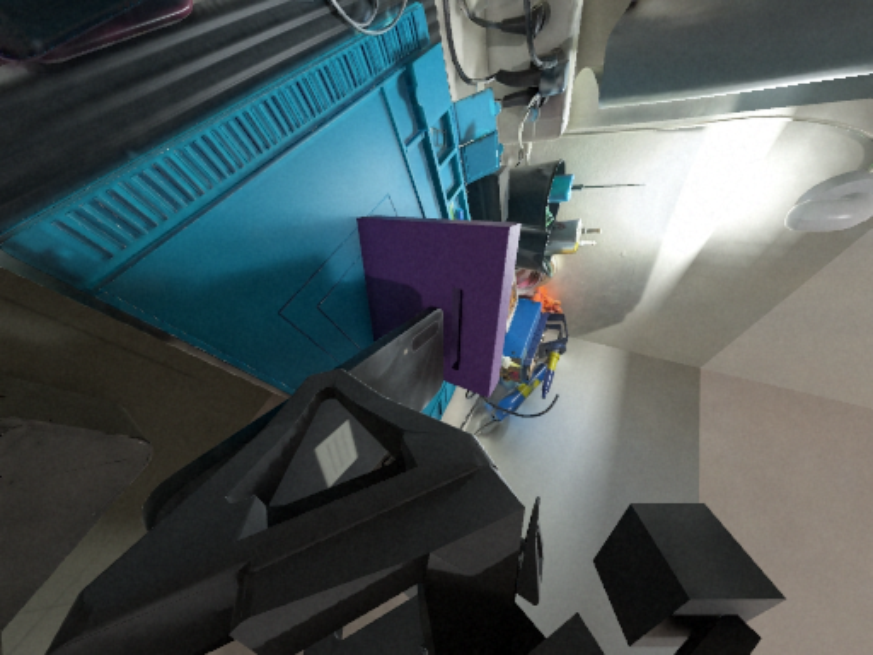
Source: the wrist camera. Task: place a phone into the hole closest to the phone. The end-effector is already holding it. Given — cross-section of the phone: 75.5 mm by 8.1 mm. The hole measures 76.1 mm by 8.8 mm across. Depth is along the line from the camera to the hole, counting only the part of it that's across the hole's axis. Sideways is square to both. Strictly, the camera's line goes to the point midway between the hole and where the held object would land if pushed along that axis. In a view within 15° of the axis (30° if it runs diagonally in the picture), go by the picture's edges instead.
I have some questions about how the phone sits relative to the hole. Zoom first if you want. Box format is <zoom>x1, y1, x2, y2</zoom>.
<zoom>150, 240, 540, 630</zoom>
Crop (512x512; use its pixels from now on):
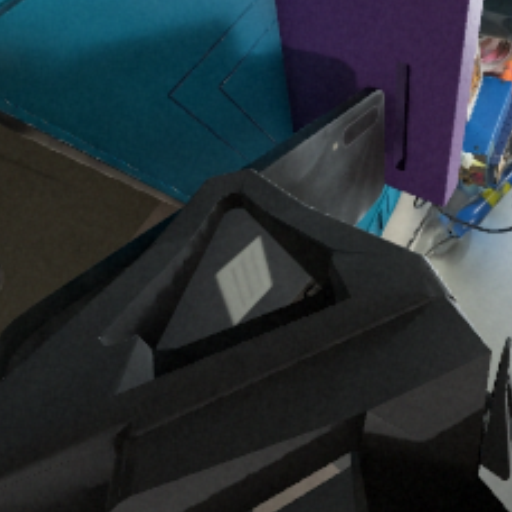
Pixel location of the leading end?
(380, 140)
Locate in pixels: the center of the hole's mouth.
(401, 121)
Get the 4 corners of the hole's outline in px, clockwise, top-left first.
(396, 61), (410, 63), (405, 172), (393, 168)
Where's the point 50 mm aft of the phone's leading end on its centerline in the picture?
(328, 188)
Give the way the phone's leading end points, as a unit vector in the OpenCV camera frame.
[0.51, -0.41, 0.75]
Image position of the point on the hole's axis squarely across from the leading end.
(387, 133)
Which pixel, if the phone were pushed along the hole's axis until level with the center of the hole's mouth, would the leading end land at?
(394, 127)
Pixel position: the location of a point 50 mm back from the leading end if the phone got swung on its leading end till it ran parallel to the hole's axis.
(328, 188)
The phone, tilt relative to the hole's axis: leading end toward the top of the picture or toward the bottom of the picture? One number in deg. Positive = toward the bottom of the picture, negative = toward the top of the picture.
0
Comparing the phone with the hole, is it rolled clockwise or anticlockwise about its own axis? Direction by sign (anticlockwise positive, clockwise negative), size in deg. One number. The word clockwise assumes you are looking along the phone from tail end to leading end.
+1
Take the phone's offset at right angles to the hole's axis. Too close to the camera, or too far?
Too far.
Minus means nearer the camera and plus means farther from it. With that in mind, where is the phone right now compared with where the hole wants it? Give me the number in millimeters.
+8.1 mm
